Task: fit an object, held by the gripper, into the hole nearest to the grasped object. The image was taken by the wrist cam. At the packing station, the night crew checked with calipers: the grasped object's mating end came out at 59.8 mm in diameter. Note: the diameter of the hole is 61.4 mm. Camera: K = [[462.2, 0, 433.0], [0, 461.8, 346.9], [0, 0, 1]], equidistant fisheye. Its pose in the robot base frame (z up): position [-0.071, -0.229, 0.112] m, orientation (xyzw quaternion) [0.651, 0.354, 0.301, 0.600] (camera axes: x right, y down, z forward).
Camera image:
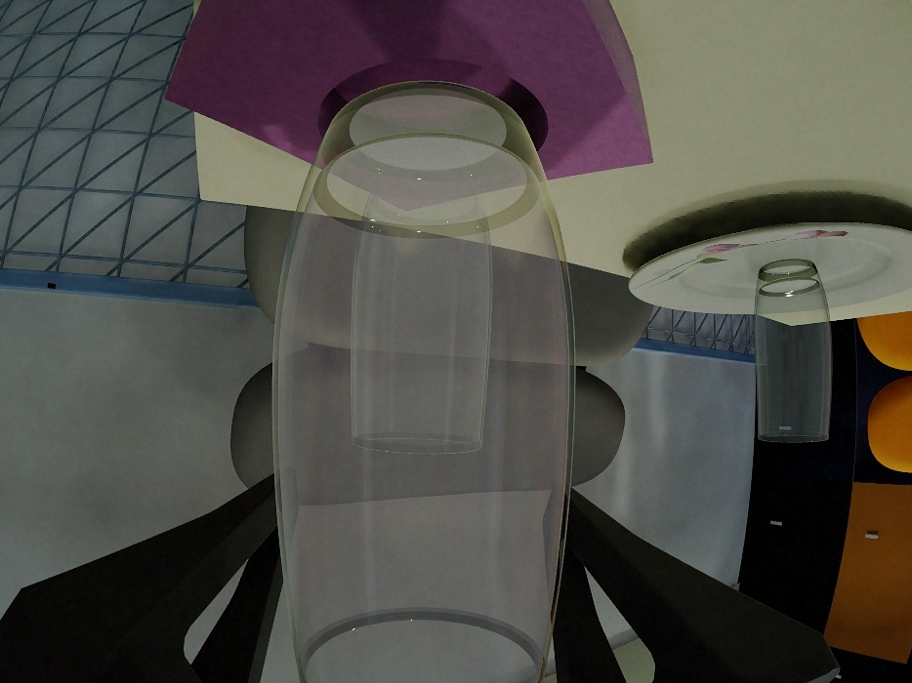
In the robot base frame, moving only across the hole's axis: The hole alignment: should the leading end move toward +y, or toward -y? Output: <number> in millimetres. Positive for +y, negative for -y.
-1.3
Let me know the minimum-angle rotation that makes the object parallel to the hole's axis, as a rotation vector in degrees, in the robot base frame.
[1, -1, 0]
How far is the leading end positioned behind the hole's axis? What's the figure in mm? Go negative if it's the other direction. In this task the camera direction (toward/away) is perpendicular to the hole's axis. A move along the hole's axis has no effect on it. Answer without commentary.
-3.8
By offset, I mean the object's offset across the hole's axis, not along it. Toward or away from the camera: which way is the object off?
Toward the camera
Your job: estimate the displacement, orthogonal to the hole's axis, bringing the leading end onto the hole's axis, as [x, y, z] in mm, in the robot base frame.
[3.8, -1.3, 0.0]
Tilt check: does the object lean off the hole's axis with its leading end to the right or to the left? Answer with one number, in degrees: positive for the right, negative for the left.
-1
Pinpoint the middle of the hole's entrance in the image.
[432, 132]
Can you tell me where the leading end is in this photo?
[427, 134]
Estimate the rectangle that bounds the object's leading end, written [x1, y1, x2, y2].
[331, 75, 523, 176]
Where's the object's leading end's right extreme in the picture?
[521, 139]
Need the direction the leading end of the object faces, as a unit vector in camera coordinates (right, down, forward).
[0.01, -0.99, 0.10]
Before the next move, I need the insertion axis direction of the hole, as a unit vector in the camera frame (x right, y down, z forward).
[0.03, -0.99, 0.10]
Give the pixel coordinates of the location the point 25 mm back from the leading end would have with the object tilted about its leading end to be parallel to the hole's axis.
[423, 223]
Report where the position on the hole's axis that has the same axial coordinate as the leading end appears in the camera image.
[431, 142]
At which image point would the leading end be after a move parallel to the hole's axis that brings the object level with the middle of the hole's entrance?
[428, 124]
